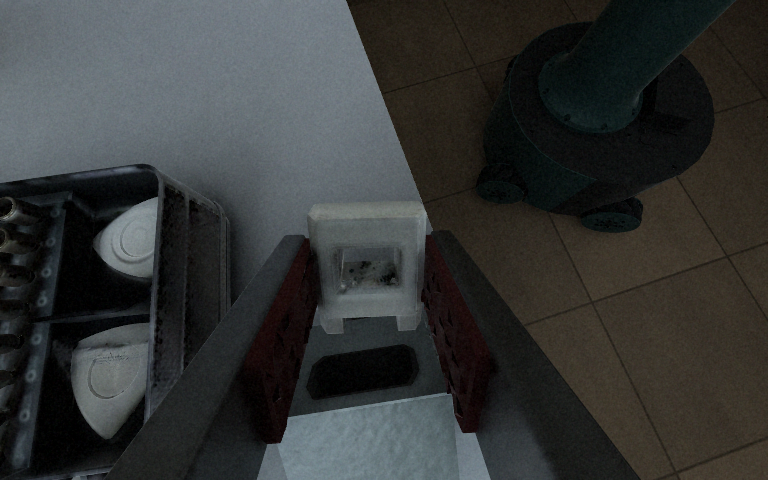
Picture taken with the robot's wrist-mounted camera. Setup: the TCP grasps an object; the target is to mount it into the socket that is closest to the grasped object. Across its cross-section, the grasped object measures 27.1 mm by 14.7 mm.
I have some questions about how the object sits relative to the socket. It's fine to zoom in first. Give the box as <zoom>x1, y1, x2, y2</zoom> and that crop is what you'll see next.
<zoom>190, 150, 500, 460</zoom>
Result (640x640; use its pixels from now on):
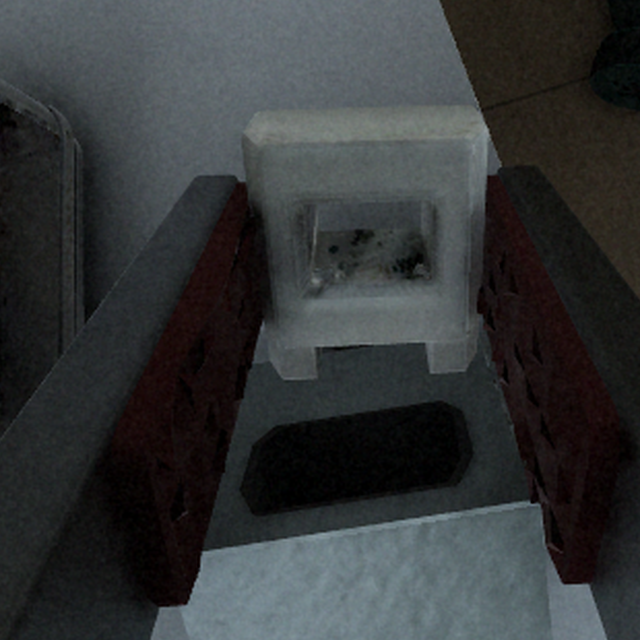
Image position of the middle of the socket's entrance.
(357, 452)
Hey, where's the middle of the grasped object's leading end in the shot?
(374, 356)
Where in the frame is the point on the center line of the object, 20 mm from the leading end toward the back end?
(368, 223)
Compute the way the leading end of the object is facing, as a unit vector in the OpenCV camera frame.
[0.02, 0.92, 0.39]
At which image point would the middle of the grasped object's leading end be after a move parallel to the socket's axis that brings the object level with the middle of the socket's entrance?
(388, 439)
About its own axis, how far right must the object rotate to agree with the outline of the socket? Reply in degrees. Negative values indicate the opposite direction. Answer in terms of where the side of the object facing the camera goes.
+1
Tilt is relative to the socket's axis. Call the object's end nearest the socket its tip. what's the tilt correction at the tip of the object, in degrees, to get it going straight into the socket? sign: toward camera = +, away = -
+9°
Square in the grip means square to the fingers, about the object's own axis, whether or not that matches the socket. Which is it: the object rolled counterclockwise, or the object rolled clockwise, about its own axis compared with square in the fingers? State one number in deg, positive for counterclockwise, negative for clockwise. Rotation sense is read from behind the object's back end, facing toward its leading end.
0
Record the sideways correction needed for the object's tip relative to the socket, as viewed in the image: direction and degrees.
Right, 6°
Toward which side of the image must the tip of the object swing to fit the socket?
Right
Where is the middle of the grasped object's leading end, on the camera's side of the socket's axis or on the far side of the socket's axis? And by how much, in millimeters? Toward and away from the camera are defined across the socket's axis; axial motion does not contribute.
1.2 mm to the far side
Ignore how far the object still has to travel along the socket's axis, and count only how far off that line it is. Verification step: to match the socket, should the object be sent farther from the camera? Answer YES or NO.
NO
